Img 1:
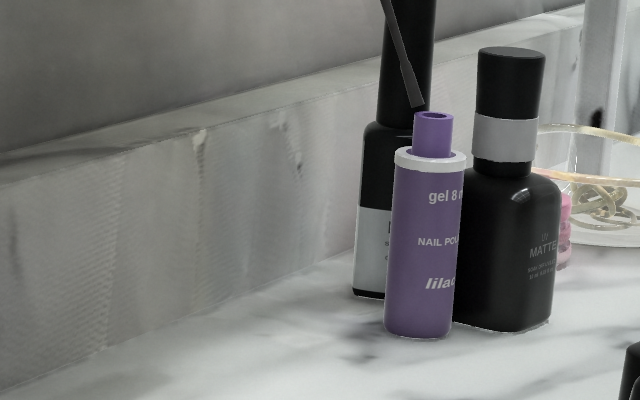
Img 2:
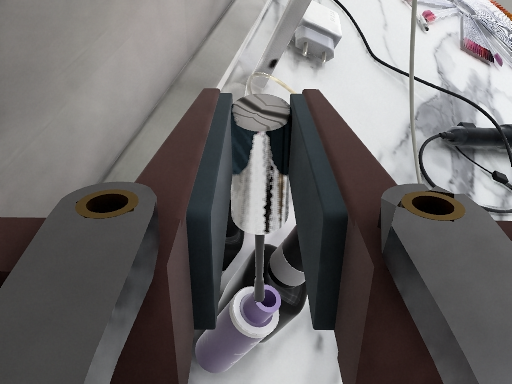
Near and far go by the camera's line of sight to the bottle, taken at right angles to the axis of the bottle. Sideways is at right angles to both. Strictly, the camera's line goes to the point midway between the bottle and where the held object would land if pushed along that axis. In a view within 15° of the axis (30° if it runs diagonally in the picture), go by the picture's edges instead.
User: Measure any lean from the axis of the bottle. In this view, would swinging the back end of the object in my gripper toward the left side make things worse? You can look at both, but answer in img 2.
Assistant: Yes
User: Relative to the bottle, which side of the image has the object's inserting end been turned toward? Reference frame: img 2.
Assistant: Right
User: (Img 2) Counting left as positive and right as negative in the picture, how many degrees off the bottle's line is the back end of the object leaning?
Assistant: 20°
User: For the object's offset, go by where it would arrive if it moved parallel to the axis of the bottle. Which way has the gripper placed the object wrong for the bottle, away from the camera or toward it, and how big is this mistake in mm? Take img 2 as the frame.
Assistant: Toward the camera, 4.1 mm.
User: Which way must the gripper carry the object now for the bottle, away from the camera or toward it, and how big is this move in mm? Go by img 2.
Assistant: Away from the camera, 4.1 mm.
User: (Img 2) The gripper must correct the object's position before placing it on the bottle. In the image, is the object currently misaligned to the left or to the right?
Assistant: To the left
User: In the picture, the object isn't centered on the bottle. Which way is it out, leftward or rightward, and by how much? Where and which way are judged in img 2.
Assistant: Leftward, 2.4 mm
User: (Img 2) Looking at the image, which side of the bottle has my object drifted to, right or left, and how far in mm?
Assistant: Left, 2.4 mm
